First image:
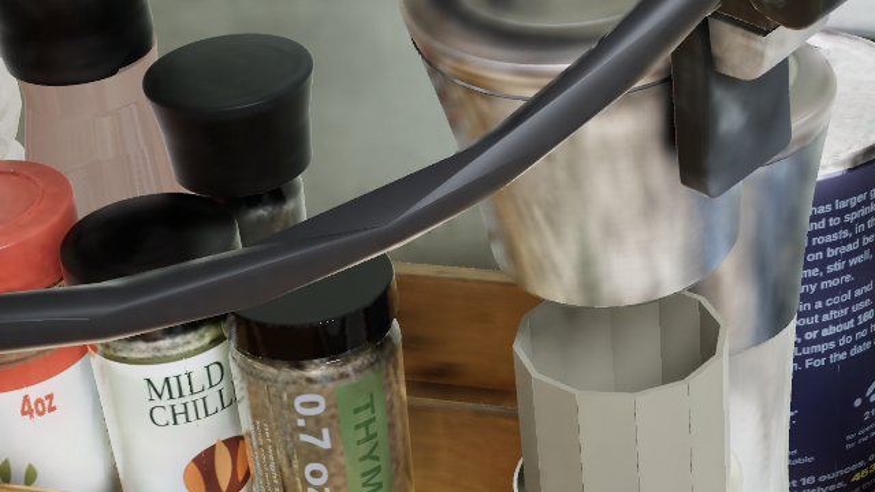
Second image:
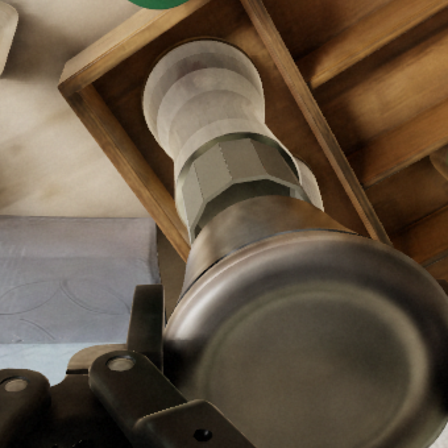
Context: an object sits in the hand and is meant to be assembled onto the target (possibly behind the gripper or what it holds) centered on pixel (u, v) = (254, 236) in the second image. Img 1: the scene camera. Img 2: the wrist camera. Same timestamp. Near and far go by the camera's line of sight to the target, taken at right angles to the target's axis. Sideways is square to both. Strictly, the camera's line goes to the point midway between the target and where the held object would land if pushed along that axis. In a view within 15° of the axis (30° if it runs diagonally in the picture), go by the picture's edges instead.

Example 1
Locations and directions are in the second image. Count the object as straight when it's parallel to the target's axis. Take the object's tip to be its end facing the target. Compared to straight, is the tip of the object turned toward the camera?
No

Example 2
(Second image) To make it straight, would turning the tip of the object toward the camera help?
Yes

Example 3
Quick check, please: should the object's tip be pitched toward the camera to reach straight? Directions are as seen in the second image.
Yes
